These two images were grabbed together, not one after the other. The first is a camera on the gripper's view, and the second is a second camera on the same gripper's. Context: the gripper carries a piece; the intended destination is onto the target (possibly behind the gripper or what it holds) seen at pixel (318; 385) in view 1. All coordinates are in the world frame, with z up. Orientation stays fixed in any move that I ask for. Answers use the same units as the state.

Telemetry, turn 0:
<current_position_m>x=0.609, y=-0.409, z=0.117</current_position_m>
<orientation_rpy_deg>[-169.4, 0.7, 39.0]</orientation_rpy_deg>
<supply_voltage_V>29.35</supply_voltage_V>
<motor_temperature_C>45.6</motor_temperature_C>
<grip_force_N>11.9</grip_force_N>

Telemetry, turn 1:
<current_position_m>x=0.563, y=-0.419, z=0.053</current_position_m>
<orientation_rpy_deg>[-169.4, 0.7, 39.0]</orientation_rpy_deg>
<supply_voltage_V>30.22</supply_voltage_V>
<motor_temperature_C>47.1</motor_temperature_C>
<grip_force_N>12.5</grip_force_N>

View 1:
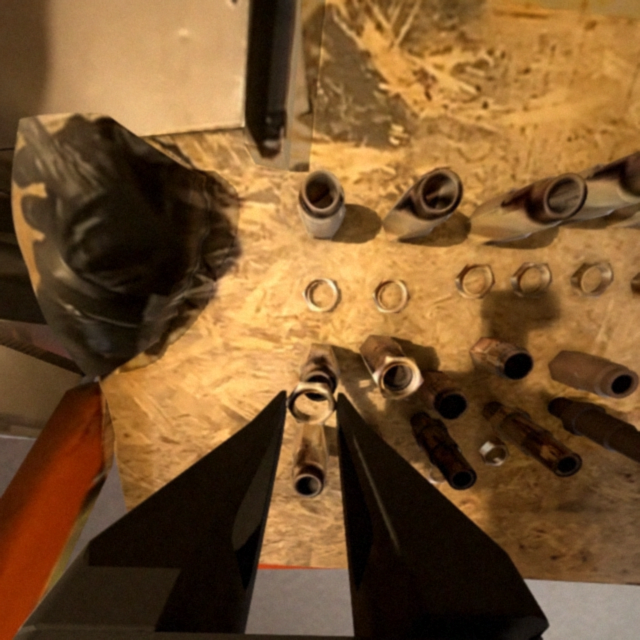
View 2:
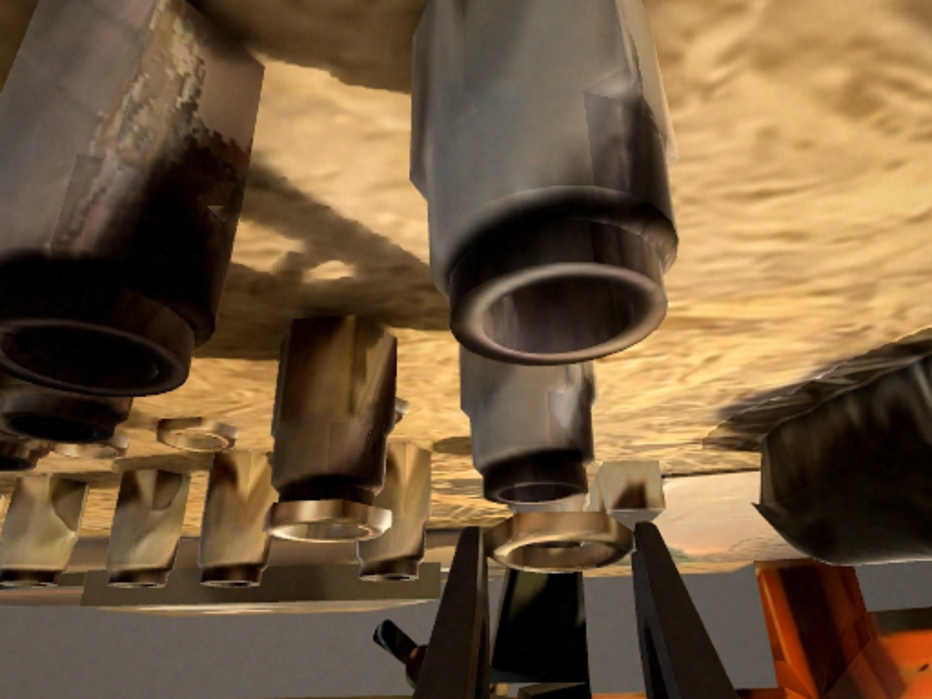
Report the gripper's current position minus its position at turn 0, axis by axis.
x=-0.046, y=-0.010, z=-0.064

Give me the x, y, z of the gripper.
x=0.563, y=-0.419, z=0.053

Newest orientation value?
[-169.4, 0.7, 39.0]

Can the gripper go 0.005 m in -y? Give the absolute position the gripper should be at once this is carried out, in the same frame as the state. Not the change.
x=0.563, y=-0.424, z=0.053

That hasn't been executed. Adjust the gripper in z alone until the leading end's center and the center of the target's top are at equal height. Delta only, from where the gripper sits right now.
x=0.000, y=0.000, z=-0.009
